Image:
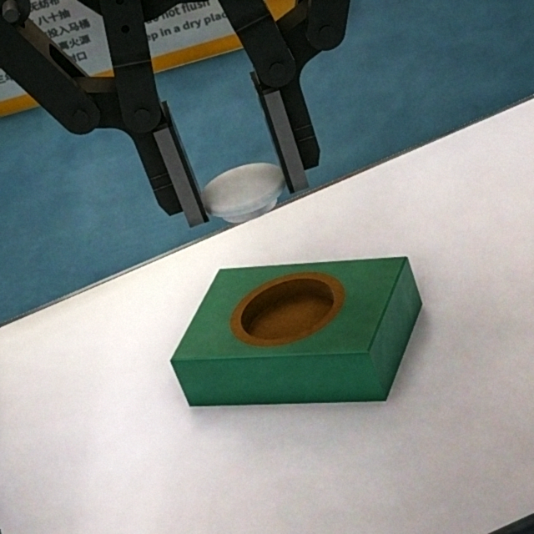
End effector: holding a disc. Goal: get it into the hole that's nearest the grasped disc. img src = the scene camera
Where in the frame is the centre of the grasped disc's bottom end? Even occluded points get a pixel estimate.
(249, 206)
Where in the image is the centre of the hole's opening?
(287, 308)
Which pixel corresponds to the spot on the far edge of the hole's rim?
(278, 283)
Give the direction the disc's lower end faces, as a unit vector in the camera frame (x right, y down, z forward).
[0.29, 0.83, 0.48]
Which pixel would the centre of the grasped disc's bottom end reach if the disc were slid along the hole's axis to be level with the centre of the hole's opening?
(278, 286)
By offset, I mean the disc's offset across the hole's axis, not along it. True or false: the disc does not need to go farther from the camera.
True
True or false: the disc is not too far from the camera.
False
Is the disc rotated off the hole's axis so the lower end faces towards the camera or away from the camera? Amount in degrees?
3° towards
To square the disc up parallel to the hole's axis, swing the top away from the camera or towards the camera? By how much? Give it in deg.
3° towards
